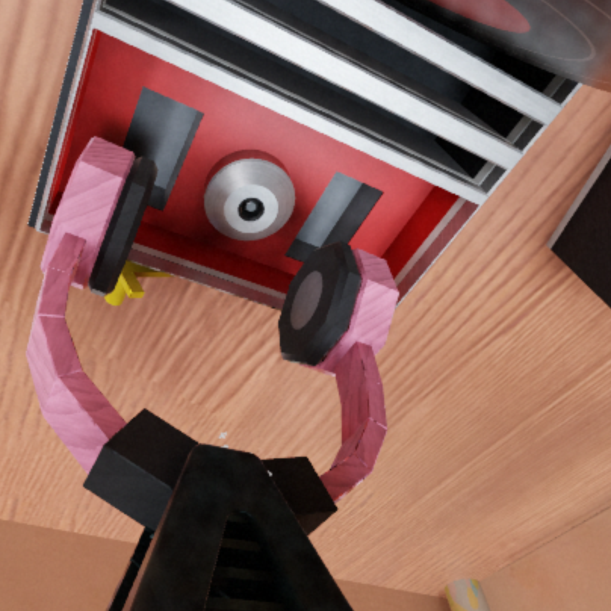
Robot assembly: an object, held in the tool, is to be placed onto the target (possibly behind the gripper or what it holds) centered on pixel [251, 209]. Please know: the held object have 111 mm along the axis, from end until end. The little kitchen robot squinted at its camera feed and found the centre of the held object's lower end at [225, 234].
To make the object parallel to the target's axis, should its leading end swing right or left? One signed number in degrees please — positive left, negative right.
4
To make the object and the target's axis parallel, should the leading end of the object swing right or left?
Left
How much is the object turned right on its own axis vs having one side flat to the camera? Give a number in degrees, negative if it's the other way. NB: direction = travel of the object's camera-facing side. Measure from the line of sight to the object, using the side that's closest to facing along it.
22
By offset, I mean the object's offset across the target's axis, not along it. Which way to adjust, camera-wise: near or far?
Far.
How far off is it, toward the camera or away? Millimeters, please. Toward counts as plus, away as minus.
+2 mm
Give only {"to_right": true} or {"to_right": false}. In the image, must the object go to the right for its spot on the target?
{"to_right": true}
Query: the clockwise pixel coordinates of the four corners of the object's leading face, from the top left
[92, 150], [363, 264], [333, 302], [76, 201]
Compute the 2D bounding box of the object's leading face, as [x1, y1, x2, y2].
[76, 150, 363, 302]
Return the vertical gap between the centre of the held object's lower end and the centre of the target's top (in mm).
19 mm
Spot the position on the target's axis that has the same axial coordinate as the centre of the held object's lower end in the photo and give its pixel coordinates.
[255, 234]
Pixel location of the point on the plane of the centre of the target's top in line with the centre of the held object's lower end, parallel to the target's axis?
[223, 209]
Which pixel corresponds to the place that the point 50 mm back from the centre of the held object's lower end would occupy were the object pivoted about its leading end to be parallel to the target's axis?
[233, 322]
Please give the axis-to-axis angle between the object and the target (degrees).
4°
